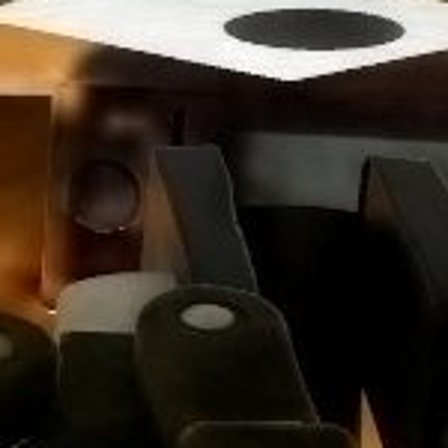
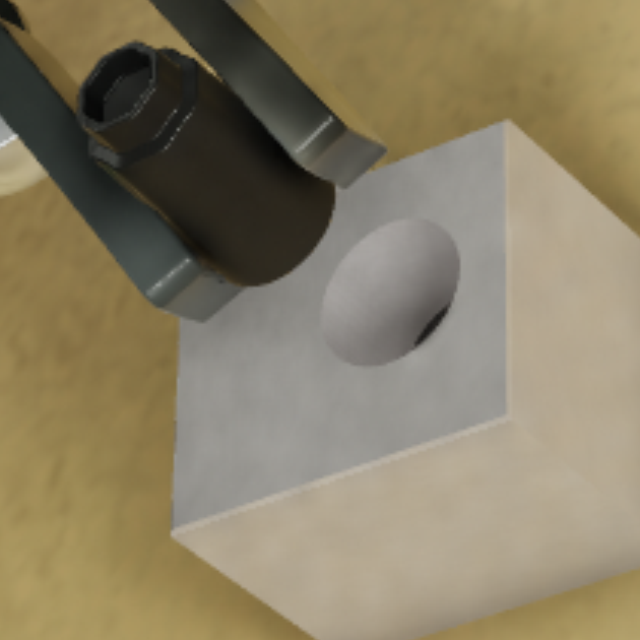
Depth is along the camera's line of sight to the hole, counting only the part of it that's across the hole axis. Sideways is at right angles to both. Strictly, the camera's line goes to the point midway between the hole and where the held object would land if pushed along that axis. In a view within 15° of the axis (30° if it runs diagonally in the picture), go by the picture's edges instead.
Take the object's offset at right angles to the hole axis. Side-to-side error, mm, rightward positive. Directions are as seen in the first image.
-2.2 mm
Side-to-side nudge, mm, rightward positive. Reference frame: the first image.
2.2 mm
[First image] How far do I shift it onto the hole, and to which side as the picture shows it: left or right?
2.2 mm to the right
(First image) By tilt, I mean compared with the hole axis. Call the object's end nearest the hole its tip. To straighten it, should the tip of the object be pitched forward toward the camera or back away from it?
The tip should be pitched forward toward the camera.
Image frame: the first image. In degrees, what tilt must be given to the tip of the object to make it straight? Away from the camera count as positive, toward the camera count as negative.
-3°
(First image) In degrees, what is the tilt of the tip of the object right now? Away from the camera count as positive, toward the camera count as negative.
+3°
